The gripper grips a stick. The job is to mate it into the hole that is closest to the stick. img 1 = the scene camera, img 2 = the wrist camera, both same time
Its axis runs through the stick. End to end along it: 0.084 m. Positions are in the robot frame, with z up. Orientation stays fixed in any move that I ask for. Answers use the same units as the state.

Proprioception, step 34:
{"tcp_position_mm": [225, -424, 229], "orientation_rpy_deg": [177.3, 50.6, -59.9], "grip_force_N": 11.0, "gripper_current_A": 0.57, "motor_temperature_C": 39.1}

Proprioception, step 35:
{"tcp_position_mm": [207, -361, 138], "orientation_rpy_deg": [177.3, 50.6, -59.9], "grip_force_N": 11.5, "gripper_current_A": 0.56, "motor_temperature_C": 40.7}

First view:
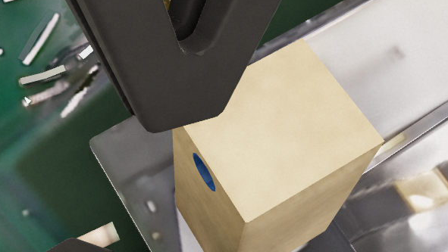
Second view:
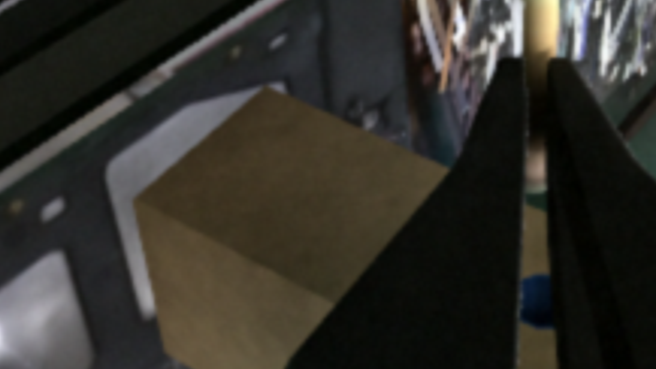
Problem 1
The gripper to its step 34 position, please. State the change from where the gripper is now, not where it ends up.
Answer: [18, -63, 91]
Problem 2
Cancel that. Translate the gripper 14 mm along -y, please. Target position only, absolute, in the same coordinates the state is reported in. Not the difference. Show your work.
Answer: Now at [207, -361, 138]
Move by [0, -14, 0]
x: 207 + 0 = 207
y: -361 - 14 = -375
z: 138 + 0 = 138
So: [207, -375, 138]
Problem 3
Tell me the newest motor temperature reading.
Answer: 40.7 C
